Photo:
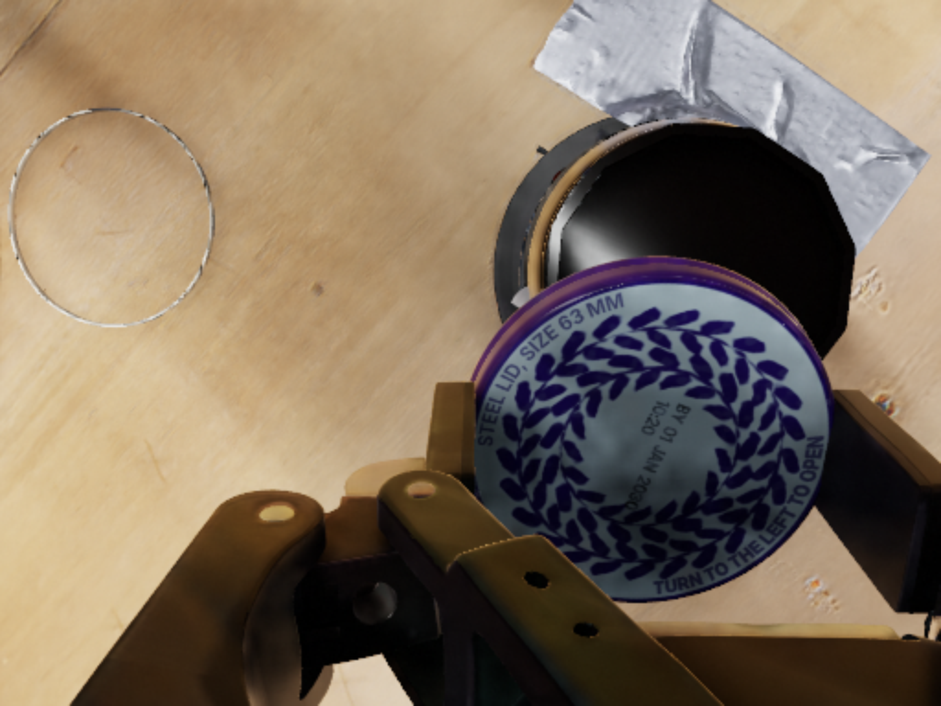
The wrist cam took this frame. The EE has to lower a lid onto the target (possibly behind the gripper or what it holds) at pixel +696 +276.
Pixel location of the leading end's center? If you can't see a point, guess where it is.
(642, 431)
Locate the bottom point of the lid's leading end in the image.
(629, 582)
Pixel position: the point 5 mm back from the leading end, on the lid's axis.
(647, 444)
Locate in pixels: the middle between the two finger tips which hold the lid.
(637, 423)
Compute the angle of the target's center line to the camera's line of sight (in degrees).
7 degrees
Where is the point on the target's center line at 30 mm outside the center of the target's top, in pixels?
(718, 280)
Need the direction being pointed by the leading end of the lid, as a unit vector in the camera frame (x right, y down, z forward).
[0.00, -0.38, 0.93]
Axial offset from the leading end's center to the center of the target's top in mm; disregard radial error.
Hard to tell when looking along the axis: about 3 to 22 mm. A look from the side would help.
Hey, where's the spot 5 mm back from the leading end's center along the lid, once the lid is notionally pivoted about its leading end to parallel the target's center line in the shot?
(643, 436)
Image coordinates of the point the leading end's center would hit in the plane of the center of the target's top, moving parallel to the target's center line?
(638, 418)
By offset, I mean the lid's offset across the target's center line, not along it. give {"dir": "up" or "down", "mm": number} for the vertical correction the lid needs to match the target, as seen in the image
{"dir": "up", "mm": 28.1}
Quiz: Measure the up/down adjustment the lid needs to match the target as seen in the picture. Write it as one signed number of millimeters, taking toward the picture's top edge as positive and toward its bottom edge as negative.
+28.1 mm
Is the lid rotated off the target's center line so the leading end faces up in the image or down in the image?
Up
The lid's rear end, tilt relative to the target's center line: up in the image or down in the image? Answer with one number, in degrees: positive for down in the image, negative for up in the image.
16
